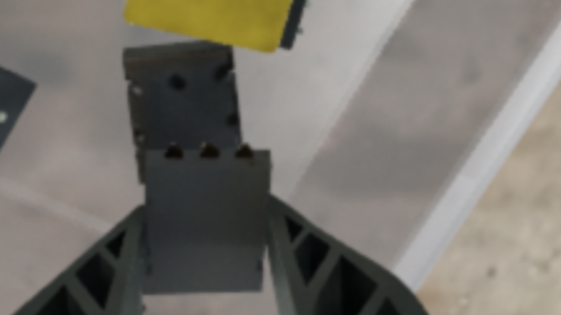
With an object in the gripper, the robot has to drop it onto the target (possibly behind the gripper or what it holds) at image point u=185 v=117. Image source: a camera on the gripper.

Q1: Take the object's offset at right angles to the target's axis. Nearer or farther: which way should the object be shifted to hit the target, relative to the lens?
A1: Nearer
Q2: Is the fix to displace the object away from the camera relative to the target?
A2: No
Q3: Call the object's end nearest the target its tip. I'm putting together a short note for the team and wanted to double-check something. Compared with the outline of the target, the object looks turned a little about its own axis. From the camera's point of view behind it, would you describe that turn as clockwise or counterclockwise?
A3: Clockwise
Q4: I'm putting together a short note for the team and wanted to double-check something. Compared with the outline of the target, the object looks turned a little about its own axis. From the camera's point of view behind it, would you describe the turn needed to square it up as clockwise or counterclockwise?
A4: Counterclockwise
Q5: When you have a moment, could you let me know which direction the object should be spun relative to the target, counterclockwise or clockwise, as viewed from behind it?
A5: Counterclockwise
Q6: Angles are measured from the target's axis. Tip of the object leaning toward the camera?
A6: Yes
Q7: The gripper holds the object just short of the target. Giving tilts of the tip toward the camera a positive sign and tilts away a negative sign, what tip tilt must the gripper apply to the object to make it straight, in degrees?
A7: -7°
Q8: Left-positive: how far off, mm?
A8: -3.5 mm
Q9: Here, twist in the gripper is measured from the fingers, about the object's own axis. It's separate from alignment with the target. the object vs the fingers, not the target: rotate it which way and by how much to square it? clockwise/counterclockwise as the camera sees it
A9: counterclockwise, 6°
